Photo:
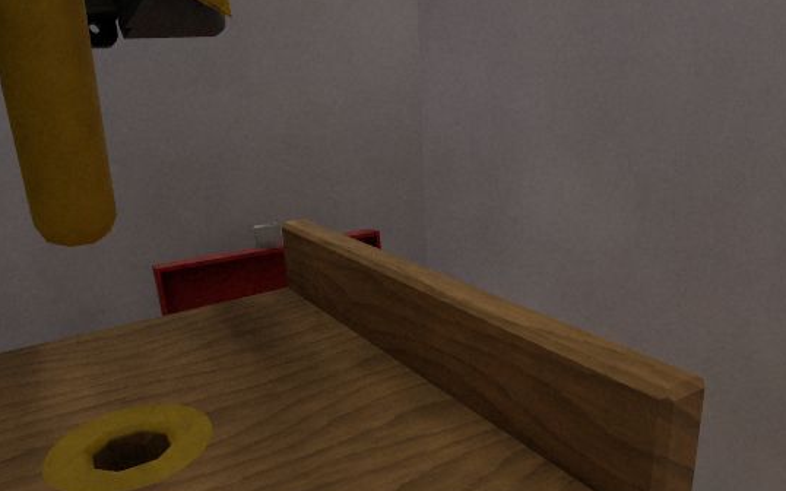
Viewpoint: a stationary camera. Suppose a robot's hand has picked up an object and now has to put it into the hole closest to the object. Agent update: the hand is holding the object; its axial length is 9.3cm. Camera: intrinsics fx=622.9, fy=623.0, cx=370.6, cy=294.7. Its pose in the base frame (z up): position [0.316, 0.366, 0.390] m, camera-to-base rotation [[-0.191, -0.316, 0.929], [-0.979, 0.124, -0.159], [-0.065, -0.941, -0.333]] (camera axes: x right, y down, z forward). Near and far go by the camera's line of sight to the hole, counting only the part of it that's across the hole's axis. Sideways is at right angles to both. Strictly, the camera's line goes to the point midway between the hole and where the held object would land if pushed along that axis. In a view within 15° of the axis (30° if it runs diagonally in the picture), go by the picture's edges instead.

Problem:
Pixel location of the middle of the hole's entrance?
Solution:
(130, 444)
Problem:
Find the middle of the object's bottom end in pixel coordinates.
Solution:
(77, 234)
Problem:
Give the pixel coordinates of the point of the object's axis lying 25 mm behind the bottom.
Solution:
(40, 38)
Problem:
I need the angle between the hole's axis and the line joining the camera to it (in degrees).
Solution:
61 deg
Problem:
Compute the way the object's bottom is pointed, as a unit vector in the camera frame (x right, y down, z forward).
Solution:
[-0.08, 0.84, 0.53]
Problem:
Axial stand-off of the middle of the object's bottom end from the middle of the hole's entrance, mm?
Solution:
31.9 mm
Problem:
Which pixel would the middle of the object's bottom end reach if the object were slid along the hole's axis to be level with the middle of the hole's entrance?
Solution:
(124, 437)
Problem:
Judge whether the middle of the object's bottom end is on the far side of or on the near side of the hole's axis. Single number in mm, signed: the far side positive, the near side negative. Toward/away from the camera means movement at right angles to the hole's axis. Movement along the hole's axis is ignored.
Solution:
2.6
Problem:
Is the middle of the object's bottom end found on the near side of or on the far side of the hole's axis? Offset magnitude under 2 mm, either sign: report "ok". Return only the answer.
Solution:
far side
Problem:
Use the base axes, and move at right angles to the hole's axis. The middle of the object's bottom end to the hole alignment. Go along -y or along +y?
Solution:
-y
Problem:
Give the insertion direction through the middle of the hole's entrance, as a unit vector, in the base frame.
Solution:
[0.00, 0.00, -1.00]
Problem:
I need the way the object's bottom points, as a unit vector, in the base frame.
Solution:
[0.24, 0.10, -0.97]
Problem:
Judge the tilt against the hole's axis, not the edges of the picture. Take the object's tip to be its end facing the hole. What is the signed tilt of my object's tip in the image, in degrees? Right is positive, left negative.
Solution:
-2°
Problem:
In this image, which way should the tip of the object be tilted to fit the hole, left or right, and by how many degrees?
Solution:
Right, 2 degrees
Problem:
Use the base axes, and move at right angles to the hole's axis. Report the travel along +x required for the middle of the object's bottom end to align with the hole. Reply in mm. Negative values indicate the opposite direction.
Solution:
-2.4
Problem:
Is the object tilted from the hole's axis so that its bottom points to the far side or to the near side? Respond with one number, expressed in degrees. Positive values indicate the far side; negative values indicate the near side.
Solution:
15
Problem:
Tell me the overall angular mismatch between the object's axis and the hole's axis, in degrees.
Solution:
15 deg
